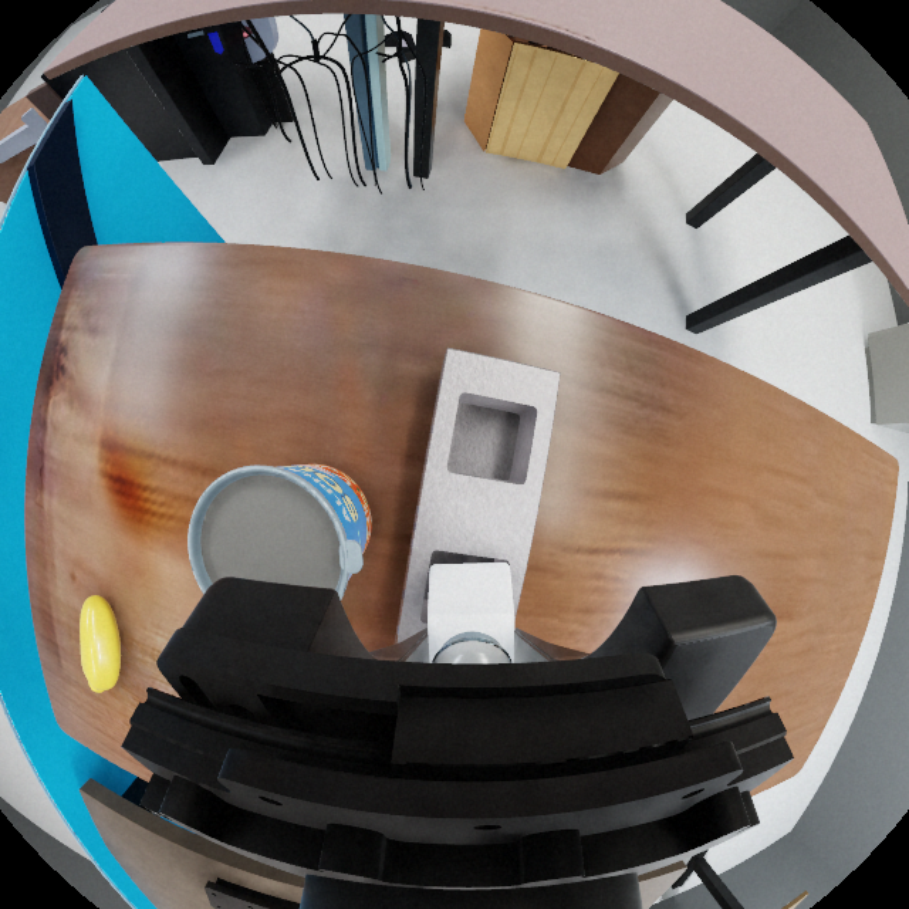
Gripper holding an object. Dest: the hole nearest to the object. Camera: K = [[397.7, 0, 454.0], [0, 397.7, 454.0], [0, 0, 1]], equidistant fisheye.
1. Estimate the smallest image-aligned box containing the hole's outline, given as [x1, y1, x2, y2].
[419, 549, 510, 631]
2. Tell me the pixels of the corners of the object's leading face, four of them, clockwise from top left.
[430, 563], [509, 561], [508, 630], [433, 632]
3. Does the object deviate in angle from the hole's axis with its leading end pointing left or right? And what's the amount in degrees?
right, 7 degrees
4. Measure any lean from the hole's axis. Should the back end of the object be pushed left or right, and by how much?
Right, 7°
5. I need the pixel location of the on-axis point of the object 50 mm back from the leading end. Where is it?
[471, 649]
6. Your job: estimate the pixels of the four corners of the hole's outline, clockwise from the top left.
[432, 549], [510, 560], [495, 631], [419, 622]
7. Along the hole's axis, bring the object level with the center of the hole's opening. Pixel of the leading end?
[469, 596]
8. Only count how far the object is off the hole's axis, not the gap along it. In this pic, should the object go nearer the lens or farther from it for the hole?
Nearer
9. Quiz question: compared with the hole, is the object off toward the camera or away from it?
Away from it
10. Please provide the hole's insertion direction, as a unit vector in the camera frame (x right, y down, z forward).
[-0.09, 0.00, 1.00]
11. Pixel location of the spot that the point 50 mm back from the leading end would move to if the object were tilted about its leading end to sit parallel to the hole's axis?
[488, 644]
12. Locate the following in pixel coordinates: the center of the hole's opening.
[464, 592]
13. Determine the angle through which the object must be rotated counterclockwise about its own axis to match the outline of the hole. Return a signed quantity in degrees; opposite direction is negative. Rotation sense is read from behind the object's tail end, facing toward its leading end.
-12
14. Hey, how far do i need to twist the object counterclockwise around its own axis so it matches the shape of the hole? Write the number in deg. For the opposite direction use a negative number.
-12
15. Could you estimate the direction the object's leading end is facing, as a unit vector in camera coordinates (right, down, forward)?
[0.03, -0.03, 1.00]
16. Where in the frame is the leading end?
[470, 598]
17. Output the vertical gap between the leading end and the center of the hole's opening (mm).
3.5 mm
